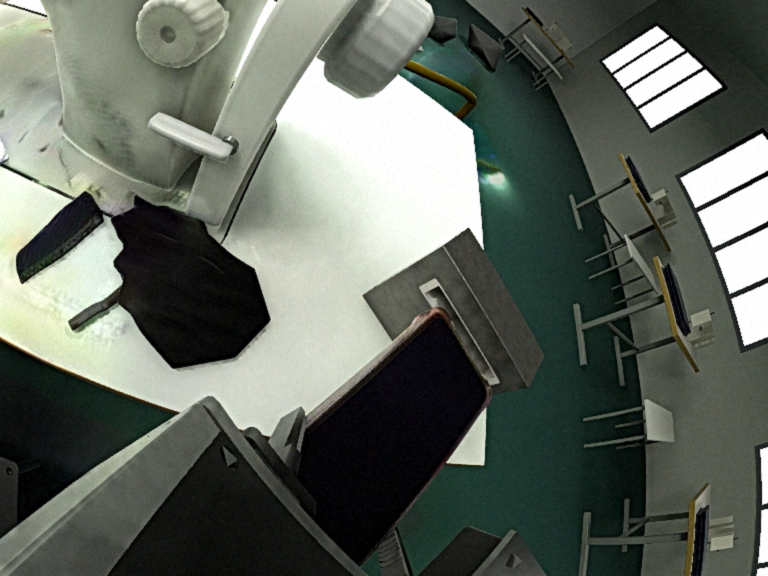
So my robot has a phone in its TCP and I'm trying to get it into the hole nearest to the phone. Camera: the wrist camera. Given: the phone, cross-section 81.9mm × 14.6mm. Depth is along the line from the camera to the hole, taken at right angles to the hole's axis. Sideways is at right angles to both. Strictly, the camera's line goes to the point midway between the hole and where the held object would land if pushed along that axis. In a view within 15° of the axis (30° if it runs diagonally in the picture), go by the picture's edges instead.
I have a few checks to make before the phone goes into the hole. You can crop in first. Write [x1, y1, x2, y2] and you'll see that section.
[240, 220, 590, 570]
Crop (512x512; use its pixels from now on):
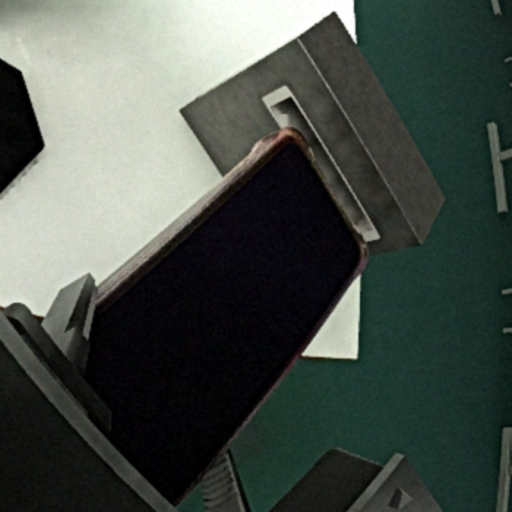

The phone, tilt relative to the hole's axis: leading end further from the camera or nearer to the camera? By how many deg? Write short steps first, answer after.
Leading end at [325, 192]
50 mm back along its center line: [272, 255]
If it were straight, that would be at [272, 255]
The difference has a component of 0.3 px further from the camera
At about 1.37 px/mm, that's 0.3 / 1.37 = 0.2 mm
Its tail end leans asin(0.2 / 50) = 0° that way
Answer: 0°

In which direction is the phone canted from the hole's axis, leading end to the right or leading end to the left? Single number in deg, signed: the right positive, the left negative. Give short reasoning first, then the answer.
Leading end at [325, 192]
50 mm back along its center line: [272, 255]
If it were straight, that would be at [272, 255]
The difference has a component of 0.4 px to the left
At about 2.3 px/mm, that's 0.4 / 2.3 = 0.2 mm
Its tail end leans asin(0.2 / 50) = 0° that way
Answer: 0

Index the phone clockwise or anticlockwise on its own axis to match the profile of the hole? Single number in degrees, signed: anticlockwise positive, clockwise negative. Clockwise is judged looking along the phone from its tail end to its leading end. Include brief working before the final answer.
Across its leading end, its midline runs from [289, 132] to [359, 248]
Matched to the hole, that would run from [288, 132] to [360, 248]
So it's rolled about 1° clockwise
Answer: 1

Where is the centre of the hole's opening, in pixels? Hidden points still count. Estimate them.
[323, 169]

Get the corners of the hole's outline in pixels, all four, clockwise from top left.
[269, 107], [291, 95], [374, 229], [350, 235]

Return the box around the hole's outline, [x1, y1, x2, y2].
[269, 95, 374, 235]

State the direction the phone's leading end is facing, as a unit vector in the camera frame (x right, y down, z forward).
[0.60, -0.42, 0.67]

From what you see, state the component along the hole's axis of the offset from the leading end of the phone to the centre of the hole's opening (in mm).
13.8

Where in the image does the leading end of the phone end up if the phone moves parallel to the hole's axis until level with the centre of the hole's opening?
[337, 177]
